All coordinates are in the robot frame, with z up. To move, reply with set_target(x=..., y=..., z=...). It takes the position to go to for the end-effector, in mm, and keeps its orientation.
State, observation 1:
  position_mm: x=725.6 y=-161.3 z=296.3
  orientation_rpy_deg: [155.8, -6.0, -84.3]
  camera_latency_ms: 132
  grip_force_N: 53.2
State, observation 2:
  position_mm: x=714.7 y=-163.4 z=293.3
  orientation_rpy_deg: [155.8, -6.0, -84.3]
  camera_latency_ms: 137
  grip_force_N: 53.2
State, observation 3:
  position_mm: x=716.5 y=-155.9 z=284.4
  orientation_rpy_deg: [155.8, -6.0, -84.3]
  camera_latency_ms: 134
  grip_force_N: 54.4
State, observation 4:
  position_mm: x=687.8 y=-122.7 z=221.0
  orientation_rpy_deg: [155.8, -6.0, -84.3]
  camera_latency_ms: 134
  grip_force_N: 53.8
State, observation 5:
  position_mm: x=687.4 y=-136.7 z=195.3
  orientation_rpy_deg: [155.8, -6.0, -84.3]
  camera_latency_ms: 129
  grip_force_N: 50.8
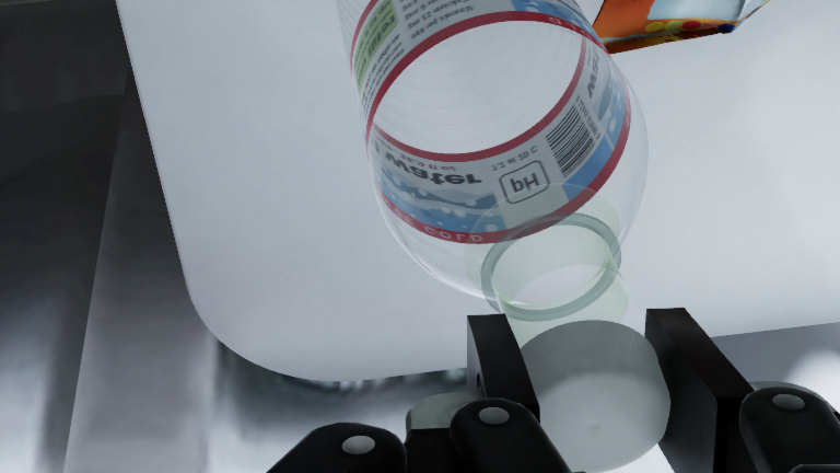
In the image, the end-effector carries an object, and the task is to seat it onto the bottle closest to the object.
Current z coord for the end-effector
195.3
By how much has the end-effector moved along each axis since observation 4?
x=-0.4 y=-14.0 z=-25.7
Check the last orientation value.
[155.8, -6.0, -84.3]
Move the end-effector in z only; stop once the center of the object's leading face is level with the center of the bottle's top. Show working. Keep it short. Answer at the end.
Now at x=687.4 y=-136.7 z=195.3
Move by x=0.0 y=0.0 z=-25.1
x: 687.4 + 0.0 = 687.4
y: -136.7 + 0.0 = -136.7
z: 195.3 - 25.1 = 170.2
Answer: set_target(x=687.4, y=-136.7, z=170.2)
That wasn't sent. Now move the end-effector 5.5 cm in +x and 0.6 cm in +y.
set_target(x=742.4, y=-130.7, z=195.3)
